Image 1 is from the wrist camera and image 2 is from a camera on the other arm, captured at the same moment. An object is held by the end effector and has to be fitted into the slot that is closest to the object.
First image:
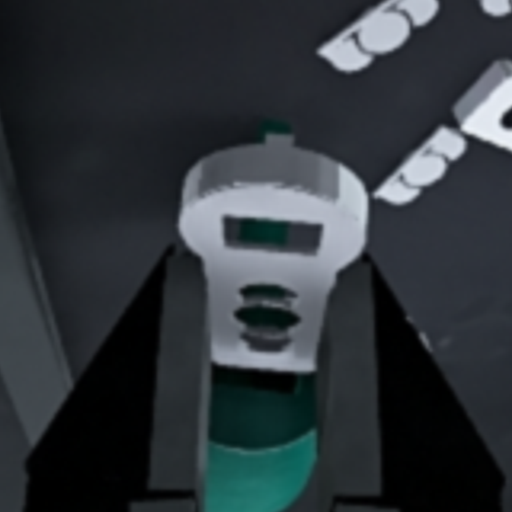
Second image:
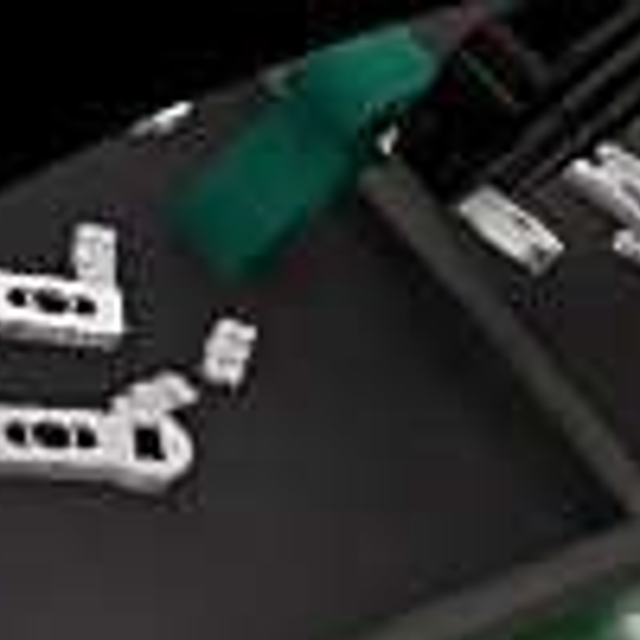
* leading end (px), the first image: [266, 348]
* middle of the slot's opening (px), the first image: [248, 367]
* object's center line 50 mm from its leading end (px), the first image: [275, 194]
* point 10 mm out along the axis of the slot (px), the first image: [254, 336]
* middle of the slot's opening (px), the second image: [401, 128]
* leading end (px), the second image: [398, 141]
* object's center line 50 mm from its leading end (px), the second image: [526, 244]
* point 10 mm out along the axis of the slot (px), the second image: [420, 152]
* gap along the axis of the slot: 4.0 mm
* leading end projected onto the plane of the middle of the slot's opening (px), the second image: [390, 131]
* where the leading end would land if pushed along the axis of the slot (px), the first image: [263, 360]
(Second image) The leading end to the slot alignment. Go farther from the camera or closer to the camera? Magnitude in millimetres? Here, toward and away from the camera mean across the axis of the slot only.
farther, 1.9 mm
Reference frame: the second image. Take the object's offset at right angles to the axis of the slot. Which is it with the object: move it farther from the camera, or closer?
Move it farther from the camera, 1.9 mm.
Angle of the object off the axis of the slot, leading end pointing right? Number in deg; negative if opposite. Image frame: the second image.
-11
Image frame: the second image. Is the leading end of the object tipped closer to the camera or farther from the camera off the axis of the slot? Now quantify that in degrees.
closer, 1°
